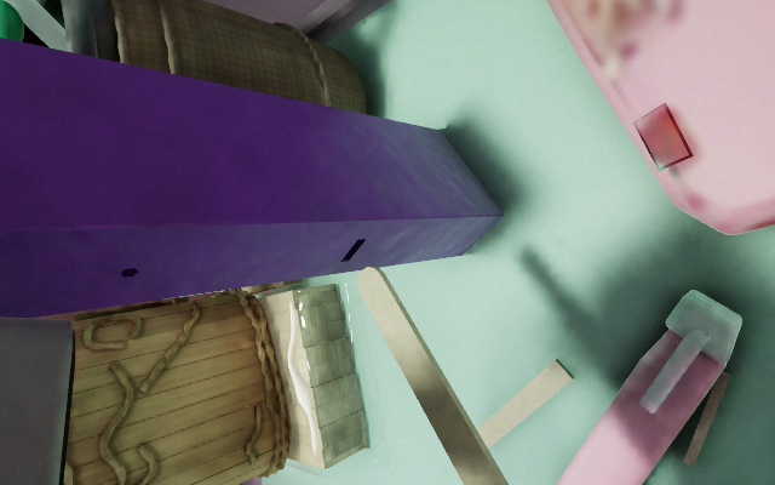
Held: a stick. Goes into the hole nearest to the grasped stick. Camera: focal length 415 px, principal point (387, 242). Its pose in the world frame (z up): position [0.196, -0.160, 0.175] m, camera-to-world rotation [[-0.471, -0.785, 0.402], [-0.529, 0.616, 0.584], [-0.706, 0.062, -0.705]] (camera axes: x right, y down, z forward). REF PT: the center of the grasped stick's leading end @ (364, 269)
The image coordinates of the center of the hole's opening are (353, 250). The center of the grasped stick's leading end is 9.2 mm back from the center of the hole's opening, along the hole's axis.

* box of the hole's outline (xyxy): [340, 239, 366, 261]
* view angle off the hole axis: 65°
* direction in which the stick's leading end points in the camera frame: [-0.48, -0.78, 0.40]
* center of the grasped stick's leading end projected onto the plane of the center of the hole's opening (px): (350, 243)
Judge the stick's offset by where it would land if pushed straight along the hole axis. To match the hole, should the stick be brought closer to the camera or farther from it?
Farther
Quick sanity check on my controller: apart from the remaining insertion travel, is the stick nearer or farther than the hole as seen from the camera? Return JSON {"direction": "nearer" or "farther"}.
{"direction": "nearer"}
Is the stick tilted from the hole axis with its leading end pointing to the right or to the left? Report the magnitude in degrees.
left, 1°
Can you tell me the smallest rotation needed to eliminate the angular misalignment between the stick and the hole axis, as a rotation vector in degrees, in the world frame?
[0, 1, 0]
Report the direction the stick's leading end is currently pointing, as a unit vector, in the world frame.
[1.00, 0.00, 0.01]
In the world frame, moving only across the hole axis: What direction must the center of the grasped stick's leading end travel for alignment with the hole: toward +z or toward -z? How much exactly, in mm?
-z, 3.5 mm
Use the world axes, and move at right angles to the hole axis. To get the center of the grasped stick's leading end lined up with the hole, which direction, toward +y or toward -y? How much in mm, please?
+y, 3.6 mm
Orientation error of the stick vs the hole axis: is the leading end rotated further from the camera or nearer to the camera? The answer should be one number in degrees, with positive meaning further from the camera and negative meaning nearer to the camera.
0
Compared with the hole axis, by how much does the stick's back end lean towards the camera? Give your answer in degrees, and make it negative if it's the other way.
0
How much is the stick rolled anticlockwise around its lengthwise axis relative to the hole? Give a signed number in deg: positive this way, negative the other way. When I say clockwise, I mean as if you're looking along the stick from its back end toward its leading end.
-5
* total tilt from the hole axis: 1°
